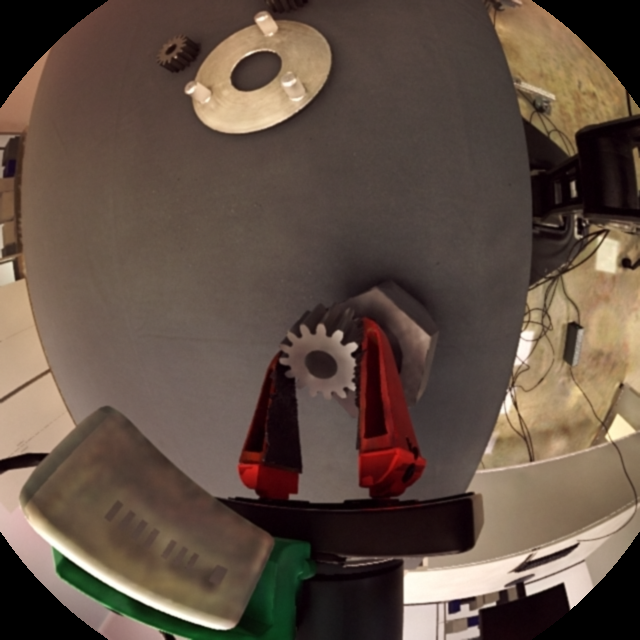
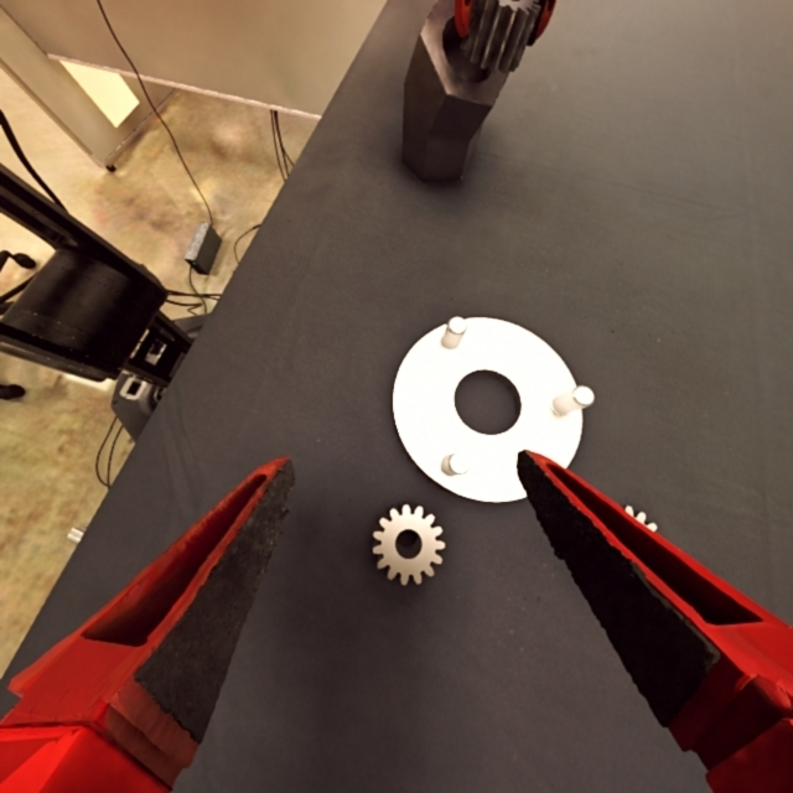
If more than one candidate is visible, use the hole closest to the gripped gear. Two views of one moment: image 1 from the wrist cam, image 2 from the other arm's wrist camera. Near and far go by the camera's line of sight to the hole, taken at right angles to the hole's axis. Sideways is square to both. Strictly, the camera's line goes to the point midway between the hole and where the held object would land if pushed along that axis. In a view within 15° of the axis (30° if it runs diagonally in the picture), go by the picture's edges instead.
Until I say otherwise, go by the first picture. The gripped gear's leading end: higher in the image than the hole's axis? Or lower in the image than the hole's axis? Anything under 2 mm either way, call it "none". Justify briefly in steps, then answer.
Leading end at (334, 339), hole at (364, 357)
Gap along the axis ≈ 11.8 mm
Pushed straight in, it lands at (344, 336)
Its miss has a component of 25.9 px toward the top of the picture
Scale that way ≈ 1.76 px/mm
Offset = 25.9 / 1.76 = 14.7 mm
=> higher

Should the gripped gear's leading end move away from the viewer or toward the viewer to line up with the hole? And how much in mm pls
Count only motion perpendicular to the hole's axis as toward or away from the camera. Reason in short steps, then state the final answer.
The first picture: leading end at (334, 339), hole at (364, 357)
The second picture: leading end at (489, 56), hole at (469, 49)
Let g be the gap along the axis, d the offset away from the first picture's camera, and s the offset downward in the first picture
s ≈ -14.7 mm
In the first picture it looks 10.7 mm out along the axis: 0.43 g + 0.9 d + 0.1 s = 10.7
In the second picture it looks 4.3 mm out along the axis: 0.8 g + 0.29 d + 0.52 s = 4.3
Solving: g = 12.1 mm, d = 7.7 mm
=> 7.7 mm toward

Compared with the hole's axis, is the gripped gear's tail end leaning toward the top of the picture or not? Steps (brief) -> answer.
Leading end at (334, 339)
20 mm back along its center line: (324, 358)
If it were straight, that would be at (313, 343)
The difference has a component of 17.5 px toward the bottom of the picture
At about 2.11 px/mm, that's 17.5 / 2.11 = 8.3 mm
Its tail end leans asin(8.3 / 20) = 25° that way, so its leading end points toward the top of the picture
=> no

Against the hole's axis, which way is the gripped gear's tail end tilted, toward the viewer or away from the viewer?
toward
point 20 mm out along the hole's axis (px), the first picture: (348, 364)
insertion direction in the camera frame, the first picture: [0.54, -0.05, 0.84]
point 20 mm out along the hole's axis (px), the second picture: (485, 14)
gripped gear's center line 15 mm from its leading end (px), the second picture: (500, 21)
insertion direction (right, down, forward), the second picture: [-0.29, -0.08, 0.96]
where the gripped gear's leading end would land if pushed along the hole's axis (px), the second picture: (479, 74)

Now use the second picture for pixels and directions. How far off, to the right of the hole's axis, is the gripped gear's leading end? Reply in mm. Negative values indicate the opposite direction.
14.4

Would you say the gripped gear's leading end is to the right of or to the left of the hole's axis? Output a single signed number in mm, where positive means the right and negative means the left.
14.4
